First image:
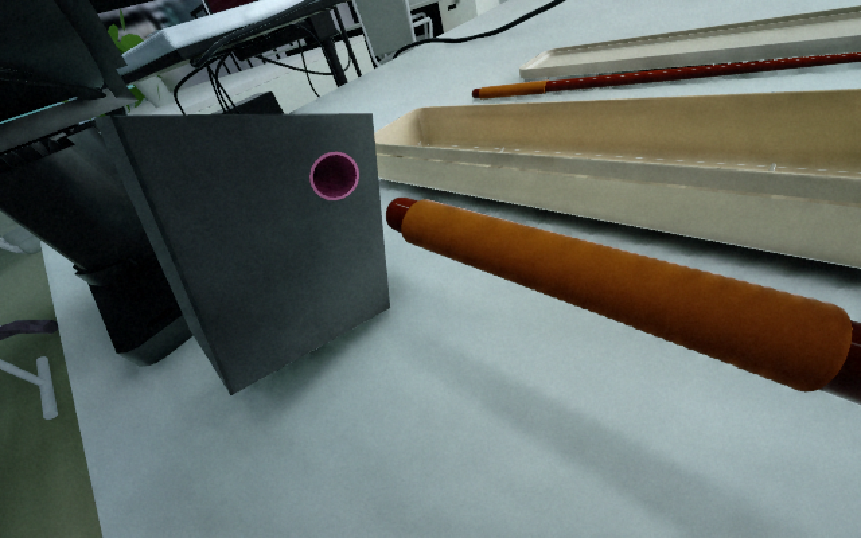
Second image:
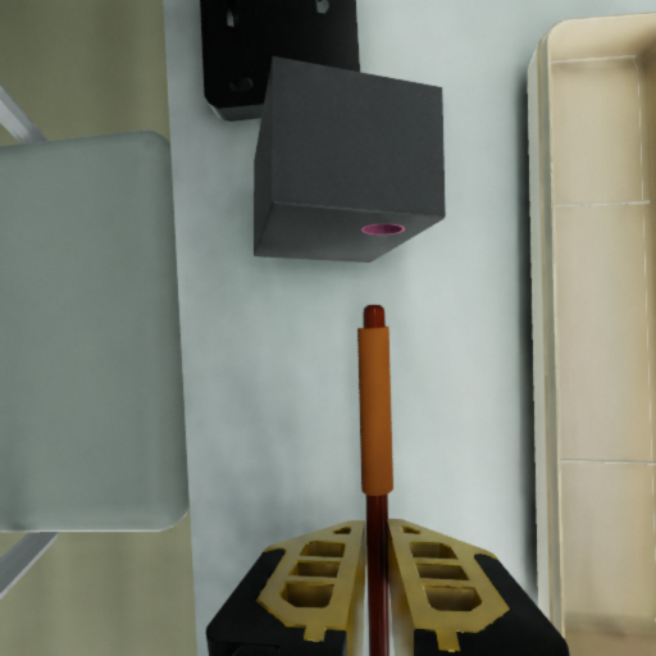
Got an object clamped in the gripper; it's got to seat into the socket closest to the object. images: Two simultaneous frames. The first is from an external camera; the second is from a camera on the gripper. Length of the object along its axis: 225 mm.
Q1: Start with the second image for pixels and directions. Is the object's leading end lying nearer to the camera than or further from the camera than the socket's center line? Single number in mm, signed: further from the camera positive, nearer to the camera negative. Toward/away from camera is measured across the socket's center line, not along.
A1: 3.6

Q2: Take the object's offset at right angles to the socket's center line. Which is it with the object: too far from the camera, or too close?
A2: Too far from the camera, 3.6 mm.

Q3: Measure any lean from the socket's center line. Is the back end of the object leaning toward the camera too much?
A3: No

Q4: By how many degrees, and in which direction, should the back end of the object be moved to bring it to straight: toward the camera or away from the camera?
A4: 3°, toward the camera

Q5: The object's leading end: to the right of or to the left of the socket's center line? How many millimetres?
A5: left, 3.3 mm

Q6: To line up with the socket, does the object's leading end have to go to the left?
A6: no

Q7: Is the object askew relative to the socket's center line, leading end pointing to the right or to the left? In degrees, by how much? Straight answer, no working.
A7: 0°
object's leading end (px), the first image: (393, 212)
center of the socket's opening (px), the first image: (335, 176)
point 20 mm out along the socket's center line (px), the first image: (387, 186)
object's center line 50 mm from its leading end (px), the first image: (691, 308)
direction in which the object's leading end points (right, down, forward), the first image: [-0.75, -0.33, 0.57]
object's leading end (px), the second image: (373, 304)
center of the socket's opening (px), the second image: (382, 229)
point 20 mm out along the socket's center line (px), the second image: (383, 292)
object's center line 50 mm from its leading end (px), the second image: (376, 459)
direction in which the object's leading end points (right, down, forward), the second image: [-0.02, -1.00, 0.00]
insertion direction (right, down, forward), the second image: [-0.01, -1.00, 0.06]
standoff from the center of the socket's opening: 23.4 mm
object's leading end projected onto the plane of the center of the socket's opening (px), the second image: (372, 233)
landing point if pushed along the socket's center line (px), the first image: (332, 195)
